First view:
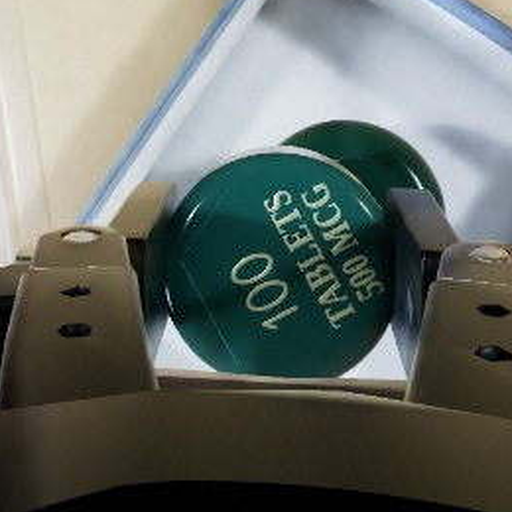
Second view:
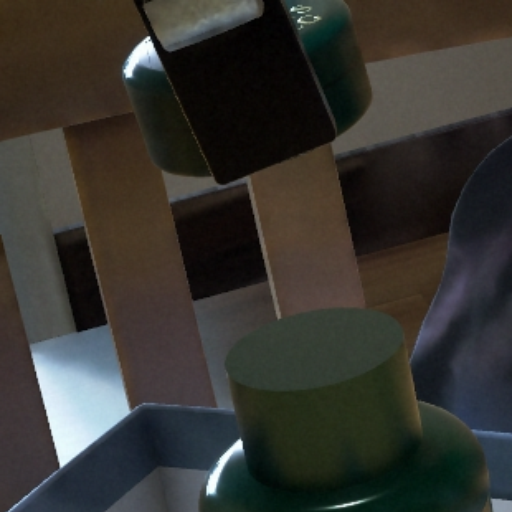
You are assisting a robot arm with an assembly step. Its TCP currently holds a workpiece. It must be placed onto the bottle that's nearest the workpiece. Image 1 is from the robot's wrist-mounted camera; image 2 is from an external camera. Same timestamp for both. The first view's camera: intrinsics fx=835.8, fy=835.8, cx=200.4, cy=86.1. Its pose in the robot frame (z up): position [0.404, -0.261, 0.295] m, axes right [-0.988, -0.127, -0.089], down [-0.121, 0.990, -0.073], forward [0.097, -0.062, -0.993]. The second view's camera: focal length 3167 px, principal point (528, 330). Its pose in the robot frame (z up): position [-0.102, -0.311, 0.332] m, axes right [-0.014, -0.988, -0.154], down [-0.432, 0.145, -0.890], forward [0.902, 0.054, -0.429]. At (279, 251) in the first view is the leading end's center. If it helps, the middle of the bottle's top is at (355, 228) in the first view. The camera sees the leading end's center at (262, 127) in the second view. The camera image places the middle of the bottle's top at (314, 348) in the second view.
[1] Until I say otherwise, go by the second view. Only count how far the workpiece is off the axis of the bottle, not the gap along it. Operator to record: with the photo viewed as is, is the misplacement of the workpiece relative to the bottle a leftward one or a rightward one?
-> Leftward
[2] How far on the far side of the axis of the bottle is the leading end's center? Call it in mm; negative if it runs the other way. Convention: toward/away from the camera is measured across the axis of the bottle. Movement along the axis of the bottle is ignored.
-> +17.1
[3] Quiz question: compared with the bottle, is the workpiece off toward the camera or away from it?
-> Away from it
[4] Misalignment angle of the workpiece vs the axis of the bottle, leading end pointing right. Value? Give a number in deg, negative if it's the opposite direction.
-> +5
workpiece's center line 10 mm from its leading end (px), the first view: (278, 263)
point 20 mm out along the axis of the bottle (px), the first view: (364, 237)
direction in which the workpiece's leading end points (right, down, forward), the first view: [0.10, -0.02, 0.99]
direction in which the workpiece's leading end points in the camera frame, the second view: [0.24, 0.88, 0.42]
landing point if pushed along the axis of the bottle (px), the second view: (299, 309)
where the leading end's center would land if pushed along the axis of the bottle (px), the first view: (278, 232)
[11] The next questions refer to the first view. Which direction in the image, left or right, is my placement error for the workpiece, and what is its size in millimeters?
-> Left, 17.1 mm
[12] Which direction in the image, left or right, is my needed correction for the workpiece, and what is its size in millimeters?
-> Right, 17.1 mm
